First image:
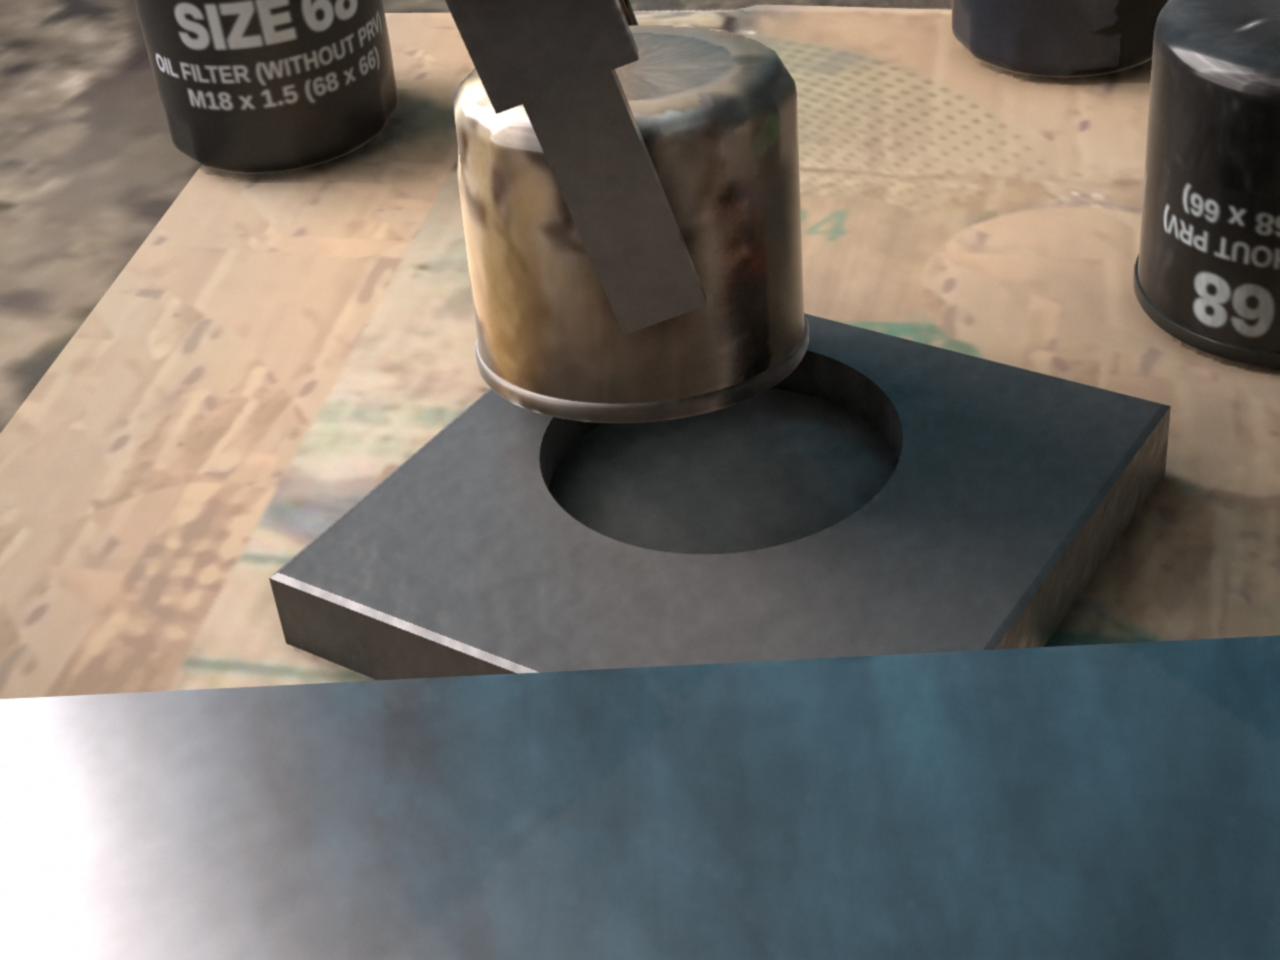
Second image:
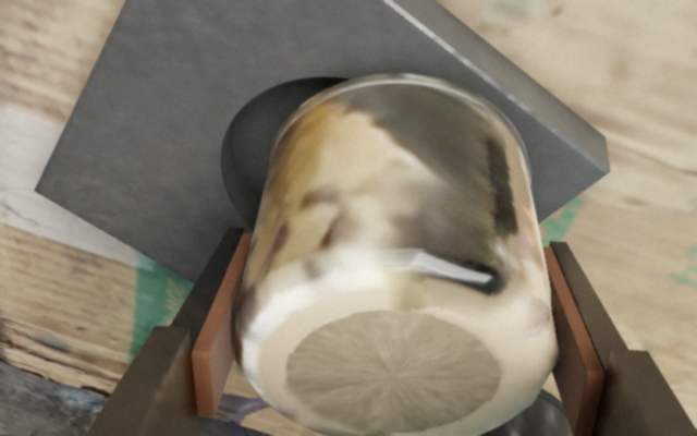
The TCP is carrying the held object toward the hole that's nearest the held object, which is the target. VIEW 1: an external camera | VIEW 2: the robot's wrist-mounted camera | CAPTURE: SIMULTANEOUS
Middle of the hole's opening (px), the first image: (719, 440)
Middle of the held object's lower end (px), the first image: (642, 353)
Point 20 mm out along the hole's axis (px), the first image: (712, 356)
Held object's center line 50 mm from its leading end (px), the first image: (624, 117)
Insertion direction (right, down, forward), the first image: [0.09, 0.80, 0.59]
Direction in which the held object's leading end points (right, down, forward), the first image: [0.07, 0.87, 0.48]
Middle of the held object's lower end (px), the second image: (396, 181)
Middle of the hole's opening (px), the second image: (340, 187)
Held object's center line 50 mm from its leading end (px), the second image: (393, 336)
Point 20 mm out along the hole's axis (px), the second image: (325, 233)
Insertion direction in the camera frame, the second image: [0.19, -0.66, 0.73]
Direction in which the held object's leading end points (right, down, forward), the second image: [0.06, -0.69, 0.73]
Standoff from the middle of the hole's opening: 11.3 mm
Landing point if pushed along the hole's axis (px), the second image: (402, 155)
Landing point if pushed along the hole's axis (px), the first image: (647, 398)
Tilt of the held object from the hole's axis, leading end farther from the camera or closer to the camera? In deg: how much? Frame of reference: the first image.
Closer, 7.3°
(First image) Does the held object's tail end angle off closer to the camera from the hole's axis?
No
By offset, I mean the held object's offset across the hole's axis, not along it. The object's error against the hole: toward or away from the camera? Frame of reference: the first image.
Away
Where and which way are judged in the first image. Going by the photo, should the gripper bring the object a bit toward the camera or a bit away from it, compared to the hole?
A bit toward the camera, 17.4 mm.
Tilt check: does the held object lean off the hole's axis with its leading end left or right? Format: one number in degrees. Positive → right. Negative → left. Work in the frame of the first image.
-1.4
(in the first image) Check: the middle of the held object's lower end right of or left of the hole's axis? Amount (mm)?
Left, 13.8 mm
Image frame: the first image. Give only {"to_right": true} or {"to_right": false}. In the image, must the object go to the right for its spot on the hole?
{"to_right": true}
